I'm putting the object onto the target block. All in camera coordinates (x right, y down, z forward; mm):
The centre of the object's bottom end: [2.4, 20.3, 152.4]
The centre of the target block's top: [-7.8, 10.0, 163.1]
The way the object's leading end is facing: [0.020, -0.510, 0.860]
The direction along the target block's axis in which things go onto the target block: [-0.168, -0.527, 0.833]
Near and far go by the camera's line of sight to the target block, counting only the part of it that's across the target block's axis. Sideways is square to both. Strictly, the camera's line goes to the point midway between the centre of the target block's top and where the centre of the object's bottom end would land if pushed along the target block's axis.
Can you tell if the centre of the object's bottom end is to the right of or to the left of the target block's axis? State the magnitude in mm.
6.9 mm right

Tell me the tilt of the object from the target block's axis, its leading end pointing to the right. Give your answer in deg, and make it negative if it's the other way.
10

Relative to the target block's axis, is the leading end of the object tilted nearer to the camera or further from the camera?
Further

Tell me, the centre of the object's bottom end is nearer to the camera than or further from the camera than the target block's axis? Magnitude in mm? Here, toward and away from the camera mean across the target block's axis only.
4.3 mm further
